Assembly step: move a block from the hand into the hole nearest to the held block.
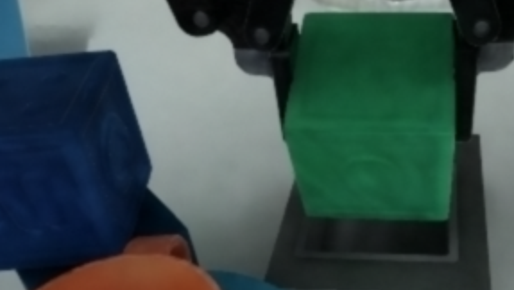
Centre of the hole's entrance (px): (380, 205)
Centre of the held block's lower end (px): (380, 161)
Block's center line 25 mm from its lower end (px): (377, 122)
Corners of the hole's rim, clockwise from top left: (324, 163), (448, 165), (449, 256), (302, 251)
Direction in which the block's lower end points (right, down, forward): [0.08, 0.55, 0.83]
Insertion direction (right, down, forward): [0.06, 0.79, 0.62]
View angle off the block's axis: 35 degrees
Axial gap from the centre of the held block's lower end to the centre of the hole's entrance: 22.1 mm
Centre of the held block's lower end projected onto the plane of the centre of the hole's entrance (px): (382, 204)
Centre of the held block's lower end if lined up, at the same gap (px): (378, 162)
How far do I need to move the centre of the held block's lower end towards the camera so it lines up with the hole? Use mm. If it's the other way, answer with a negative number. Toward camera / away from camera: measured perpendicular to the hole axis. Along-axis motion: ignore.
0.7
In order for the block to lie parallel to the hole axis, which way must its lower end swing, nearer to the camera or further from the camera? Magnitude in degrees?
19 degrees nearer
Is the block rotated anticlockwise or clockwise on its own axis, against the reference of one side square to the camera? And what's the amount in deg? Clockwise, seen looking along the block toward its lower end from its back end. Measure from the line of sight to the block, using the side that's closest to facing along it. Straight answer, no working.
7 degrees clockwise
